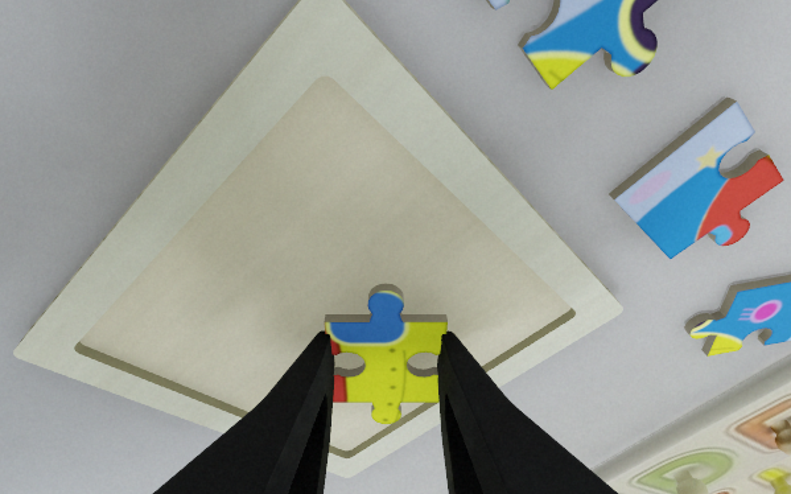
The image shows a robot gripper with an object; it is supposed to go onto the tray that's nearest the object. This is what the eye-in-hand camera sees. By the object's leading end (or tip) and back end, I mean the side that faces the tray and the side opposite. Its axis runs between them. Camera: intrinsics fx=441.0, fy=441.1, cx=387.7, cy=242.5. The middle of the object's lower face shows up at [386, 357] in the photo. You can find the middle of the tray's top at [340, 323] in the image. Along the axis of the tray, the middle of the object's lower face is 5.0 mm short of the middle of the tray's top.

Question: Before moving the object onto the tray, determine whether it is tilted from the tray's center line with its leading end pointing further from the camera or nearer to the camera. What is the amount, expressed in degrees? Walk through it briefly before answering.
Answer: If it were straight, the object would be seen about 52° from end-on
It's seen about 47° from end-on
Its back end leans 52 - 47 = 5° nearer to the camera, so its leading end points further from the camera
=> Further, 5°

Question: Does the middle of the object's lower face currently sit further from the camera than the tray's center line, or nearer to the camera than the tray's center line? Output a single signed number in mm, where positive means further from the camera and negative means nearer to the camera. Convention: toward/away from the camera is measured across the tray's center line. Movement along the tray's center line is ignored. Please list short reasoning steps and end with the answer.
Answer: Leading end at [386, 357], tray at [340, 323]
Gap along the axis ≈ 5.0 mm
Pushed straight on, it lands at [384, 342]
Its miss has a component of 23.3 px further from the camera
Scale that way ≈ 2.63 px/mm
Offset = 23.3 / 2.63 = 8.9 mm
=> 8.9

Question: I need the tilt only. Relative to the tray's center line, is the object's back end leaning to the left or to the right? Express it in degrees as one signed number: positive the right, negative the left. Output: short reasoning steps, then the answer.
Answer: Leading end at [386, 357]
10 mm back along its center line: [386, 389]
If it were straight, that would be at [390, 390]
The difference has a component of 4.7 px to the left
At about 4.21 px/mm, that's 4.7 / 4.21 = 1.1 mm
Its back end leans asin(1.1 / 10) = 6° that way, so its leading end points to the right
=> -6
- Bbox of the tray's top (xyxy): [74, 64, 575, 452]
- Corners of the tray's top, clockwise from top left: [324, 64], [575, 307], [347, 452], [74, 341]
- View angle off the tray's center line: 47°
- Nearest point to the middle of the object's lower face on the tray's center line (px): [340, 338]
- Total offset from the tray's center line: 14.0 mm
